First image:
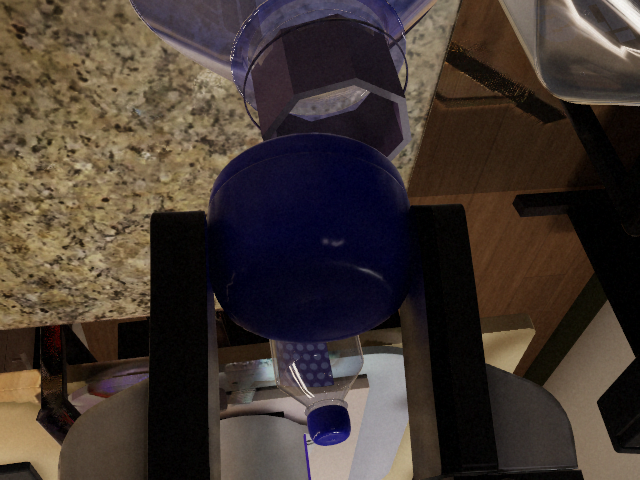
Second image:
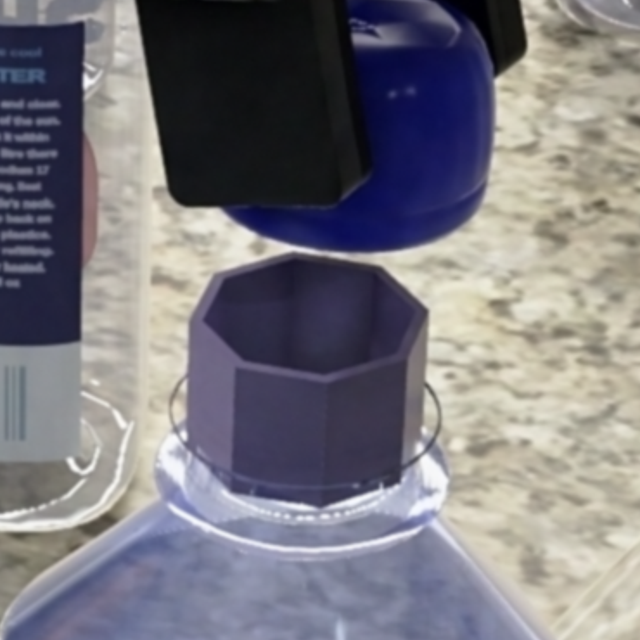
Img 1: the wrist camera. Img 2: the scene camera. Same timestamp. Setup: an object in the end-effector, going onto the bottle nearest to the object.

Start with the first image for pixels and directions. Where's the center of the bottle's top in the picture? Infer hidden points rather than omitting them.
(338, 138)
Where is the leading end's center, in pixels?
(307, 195)
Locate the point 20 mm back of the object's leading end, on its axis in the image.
(314, 302)
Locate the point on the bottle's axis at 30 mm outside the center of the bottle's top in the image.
(375, 282)
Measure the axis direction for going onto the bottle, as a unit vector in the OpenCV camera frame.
[-0.16, -0.79, 0.59]
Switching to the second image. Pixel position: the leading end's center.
(342, 193)
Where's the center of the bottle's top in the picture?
(309, 315)
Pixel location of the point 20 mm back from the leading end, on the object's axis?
(355, 26)
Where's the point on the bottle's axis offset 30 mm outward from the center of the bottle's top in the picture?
(319, 78)
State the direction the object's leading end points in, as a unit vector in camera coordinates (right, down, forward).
[-0.06, 0.87, 0.50]
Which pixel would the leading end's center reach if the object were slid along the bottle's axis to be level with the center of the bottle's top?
(338, 284)
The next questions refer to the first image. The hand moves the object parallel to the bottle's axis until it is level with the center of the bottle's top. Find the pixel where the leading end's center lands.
(296, 143)
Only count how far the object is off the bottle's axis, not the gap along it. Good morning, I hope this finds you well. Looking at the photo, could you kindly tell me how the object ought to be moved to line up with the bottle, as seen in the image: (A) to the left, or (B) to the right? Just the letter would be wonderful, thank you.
B
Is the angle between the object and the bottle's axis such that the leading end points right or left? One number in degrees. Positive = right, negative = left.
6
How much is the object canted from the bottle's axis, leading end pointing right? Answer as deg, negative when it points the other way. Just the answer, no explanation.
6
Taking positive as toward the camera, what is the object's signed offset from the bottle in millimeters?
+1.2 mm
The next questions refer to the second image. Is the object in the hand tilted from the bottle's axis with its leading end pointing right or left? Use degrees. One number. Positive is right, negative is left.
-1
